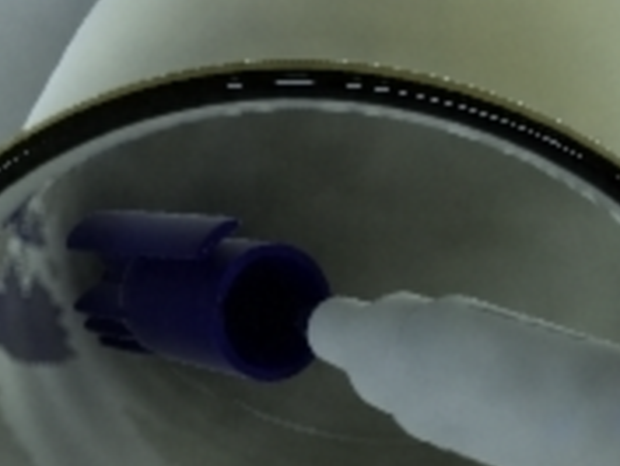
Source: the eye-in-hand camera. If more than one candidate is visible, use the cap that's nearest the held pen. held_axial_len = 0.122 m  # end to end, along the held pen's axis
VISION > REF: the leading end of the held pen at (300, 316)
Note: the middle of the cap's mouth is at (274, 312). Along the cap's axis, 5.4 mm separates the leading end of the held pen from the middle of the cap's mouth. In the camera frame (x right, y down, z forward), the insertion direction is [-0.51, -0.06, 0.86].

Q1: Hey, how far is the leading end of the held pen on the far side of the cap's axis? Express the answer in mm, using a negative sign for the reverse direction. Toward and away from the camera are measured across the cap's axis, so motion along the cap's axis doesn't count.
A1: 0.2
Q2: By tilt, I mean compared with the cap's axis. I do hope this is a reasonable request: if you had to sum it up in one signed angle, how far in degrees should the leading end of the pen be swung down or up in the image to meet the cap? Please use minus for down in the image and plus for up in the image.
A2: -6°
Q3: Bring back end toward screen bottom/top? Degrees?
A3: Toward screen top, 6°
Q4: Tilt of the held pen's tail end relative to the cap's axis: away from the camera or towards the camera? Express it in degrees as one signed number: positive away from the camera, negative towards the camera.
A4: 2
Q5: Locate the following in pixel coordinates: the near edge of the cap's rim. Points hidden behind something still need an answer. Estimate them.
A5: (223, 304)
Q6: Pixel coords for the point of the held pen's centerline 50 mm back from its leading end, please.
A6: (579, 417)
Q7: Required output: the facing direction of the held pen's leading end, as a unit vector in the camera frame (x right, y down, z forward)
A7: [-0.52, -0.17, 0.84]
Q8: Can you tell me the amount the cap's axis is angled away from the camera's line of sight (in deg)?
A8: 30 degrees
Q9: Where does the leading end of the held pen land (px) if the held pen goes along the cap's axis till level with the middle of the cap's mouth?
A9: (276, 312)
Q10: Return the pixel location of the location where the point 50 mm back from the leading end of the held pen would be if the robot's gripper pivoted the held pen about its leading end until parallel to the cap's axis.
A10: (576, 361)
